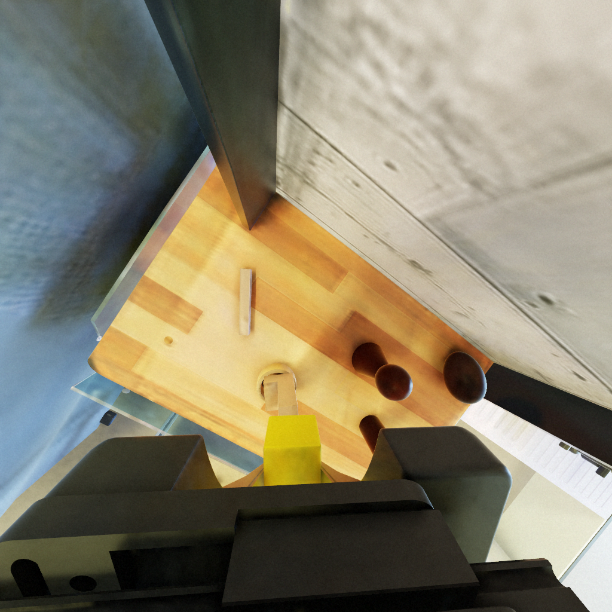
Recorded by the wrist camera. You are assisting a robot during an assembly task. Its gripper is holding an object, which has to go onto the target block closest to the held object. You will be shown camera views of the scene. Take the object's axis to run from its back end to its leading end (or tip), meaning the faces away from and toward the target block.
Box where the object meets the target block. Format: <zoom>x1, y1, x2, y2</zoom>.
<zoom>210, 390, 350, 530</zoom>
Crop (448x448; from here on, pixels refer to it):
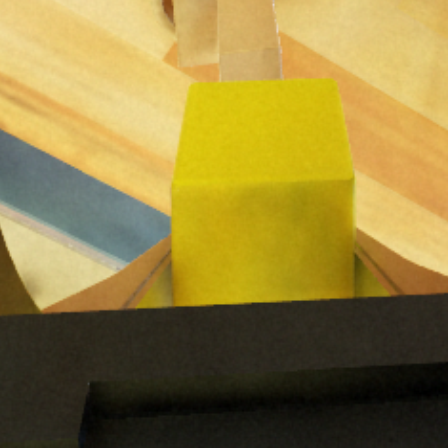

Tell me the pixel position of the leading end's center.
(263, 223)

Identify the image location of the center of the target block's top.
(252, 105)

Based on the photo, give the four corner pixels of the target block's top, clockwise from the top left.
(215, 54), (279, 45), (287, 155), (225, 164)

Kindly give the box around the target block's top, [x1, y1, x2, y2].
[215, 45, 287, 164]

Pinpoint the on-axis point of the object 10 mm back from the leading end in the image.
(263, 265)

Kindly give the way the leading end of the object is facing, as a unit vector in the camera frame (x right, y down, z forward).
[-0.06, -0.08, 0.99]

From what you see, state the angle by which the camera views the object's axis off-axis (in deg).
39

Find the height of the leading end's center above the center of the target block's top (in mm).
36

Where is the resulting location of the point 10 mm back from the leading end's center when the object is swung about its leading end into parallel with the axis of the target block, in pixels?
(267, 267)

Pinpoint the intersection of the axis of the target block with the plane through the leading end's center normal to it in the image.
(262, 224)

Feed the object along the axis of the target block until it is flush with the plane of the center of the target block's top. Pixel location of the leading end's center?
(252, 104)

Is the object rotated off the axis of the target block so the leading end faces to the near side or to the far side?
far side

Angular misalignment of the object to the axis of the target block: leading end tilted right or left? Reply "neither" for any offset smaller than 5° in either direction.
neither

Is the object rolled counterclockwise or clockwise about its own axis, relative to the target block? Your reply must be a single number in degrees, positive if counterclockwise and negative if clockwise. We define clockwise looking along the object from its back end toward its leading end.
-4

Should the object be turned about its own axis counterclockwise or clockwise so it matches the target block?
counterclockwise
